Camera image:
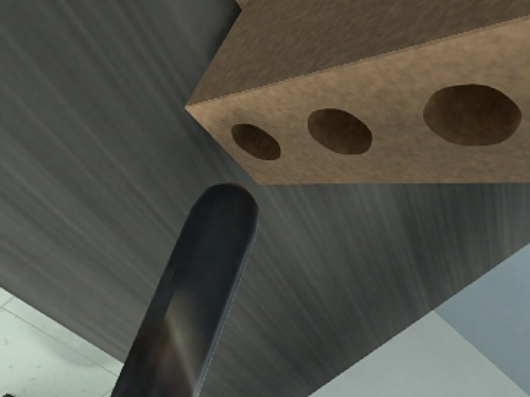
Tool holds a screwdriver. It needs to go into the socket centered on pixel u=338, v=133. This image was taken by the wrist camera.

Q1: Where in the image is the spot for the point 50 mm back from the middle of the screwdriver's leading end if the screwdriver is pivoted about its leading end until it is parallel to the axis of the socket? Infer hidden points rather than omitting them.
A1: (146, 352)

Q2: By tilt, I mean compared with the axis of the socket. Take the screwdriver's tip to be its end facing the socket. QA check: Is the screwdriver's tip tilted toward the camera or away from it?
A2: The tip is tilted 9° away from the camera.

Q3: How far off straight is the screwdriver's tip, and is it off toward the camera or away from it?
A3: 9°, away from the camera

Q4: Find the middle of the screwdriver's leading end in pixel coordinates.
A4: (236, 189)

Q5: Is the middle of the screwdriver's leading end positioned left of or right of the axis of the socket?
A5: left

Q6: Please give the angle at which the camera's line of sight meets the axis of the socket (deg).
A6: 57 deg

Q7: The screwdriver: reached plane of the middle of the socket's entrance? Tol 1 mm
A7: no

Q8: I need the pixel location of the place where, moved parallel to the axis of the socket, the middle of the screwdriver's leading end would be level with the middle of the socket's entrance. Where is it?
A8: (288, 96)

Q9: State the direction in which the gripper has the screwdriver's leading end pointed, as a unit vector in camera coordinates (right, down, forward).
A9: [0.35, -0.89, 0.30]

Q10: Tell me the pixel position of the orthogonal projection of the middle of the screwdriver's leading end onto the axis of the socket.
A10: (290, 224)

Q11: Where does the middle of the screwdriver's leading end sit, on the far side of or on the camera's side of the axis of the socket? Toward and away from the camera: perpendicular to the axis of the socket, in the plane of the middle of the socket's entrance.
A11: camera's side

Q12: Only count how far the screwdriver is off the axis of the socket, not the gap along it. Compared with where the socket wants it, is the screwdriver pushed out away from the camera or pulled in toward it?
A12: Pulled in
